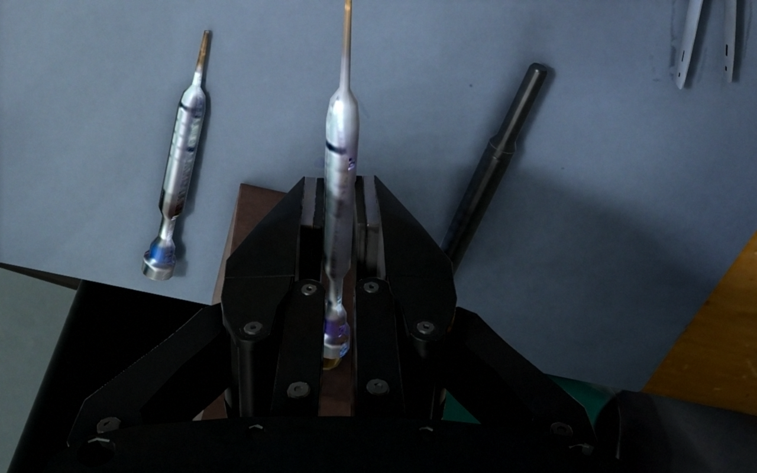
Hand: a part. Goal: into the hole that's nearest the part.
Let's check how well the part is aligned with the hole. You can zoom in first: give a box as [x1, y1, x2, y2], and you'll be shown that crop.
[270, 230, 420, 380]
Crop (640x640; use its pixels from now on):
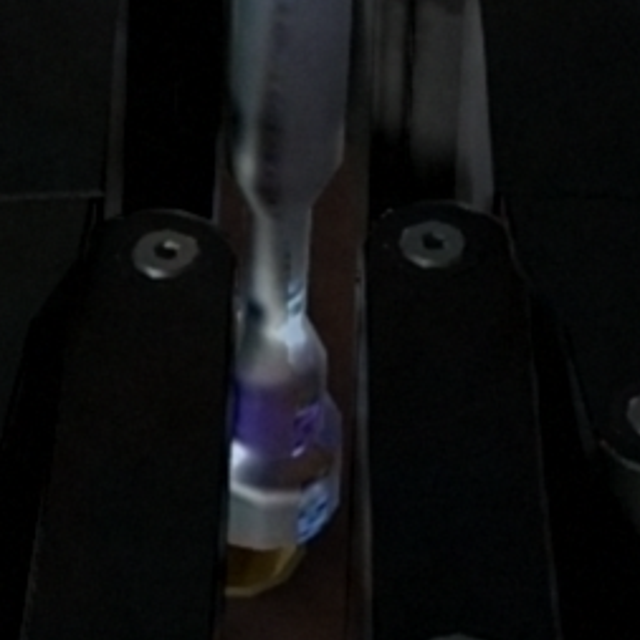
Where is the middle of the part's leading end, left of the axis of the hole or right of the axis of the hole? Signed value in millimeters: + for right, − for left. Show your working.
Leading end at (263, 489), hole at (207, 517)
Gap along the axis ≈ 3.7 mm
Pushed straight in, it lands at (249, 524)
Its miss has a component of 41.8 px right
Scale that way ≈ 14.3 px/mm
Offset = 41.8 / 14.3 = 2.9 mm
So: 2.9
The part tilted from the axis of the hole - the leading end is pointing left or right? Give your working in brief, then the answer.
Leading end at (263, 489)
30 mm back along its center line: (276, 194)
If it were straight, that would be at (385, 175)
The difference has a component of 95.0 px left
At about 15.65 px/mm, that's 95.0 / 15.65 = 6.1 mm
Its rear end leans asin(6.1 / 30) = 12° that way, so its leading end points right
So: right
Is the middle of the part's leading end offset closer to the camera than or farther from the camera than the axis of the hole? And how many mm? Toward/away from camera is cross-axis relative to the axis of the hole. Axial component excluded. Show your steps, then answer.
Leading end at (263, 489), hole at (207, 517)
Gap along the axis ≈ 3.7 mm
Pushed straight in, it lands at (249, 524)
Its miss has a component of 8.5 px farther from the camera
Scale that way ≈ 10.17 px/mm
Offset = 8.5 / 10.17 = 0.8 mm
So: 0.8 mm farther
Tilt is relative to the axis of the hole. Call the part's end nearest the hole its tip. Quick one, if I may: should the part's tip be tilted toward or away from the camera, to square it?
Toward
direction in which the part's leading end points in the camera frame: [-0.07, 0.72, 0.69]
